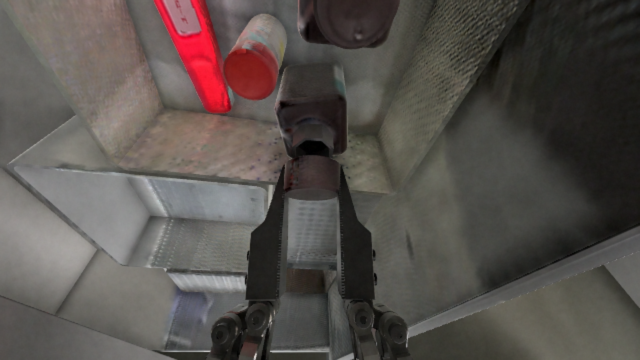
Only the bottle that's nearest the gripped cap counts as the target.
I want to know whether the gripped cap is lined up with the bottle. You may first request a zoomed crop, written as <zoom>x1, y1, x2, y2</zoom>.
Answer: <zoom>260, 120, 360, 220</zoom>
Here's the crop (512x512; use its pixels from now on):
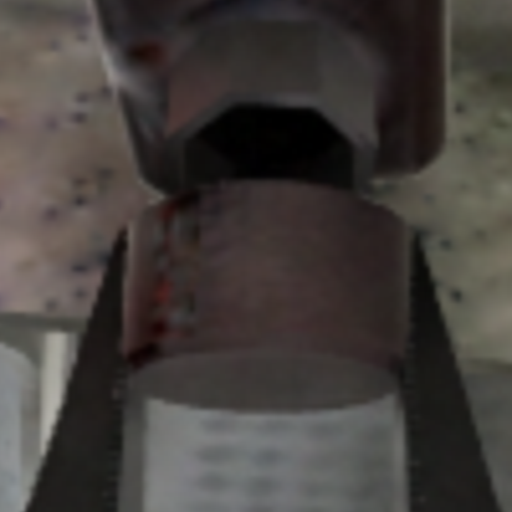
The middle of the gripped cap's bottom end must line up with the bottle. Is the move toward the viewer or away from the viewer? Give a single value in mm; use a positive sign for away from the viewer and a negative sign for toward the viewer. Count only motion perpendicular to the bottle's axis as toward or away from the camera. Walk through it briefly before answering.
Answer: Leading end at (270, 233), bottle at (269, 175)
Gap along the axis ≈ 8.2 mm
Pushed straight on, it lands at (271, 175)
Its miss has a component of 0.4 px away from the viewer
Scale that way ≈ 7.37 px/mm
Offset = 0.4 / 7.37 = 0.1 mm
Answer: -0.1
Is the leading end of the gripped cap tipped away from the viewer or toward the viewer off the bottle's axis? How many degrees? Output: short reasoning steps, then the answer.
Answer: If it were straight, the gripped cap would be seen about 45° from end-on
It's seen about 70° from end-on
Its tail end leans 70 - 45 = 25° away from the viewer, so its leading end points toward the viewer
Answer: Toward, 25°
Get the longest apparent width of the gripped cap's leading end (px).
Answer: 282 px
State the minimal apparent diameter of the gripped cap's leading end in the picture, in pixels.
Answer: 100 px
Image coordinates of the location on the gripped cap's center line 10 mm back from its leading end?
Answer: (269, 332)
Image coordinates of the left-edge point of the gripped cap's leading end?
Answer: (128, 230)
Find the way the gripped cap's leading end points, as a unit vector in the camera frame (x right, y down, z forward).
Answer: [0.01, -0.96, 0.29]
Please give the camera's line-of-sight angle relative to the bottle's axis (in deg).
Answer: 42°
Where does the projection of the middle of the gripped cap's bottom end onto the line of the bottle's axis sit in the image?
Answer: (269, 232)
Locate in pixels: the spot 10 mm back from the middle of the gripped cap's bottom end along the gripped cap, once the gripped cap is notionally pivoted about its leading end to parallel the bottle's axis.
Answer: (270, 310)
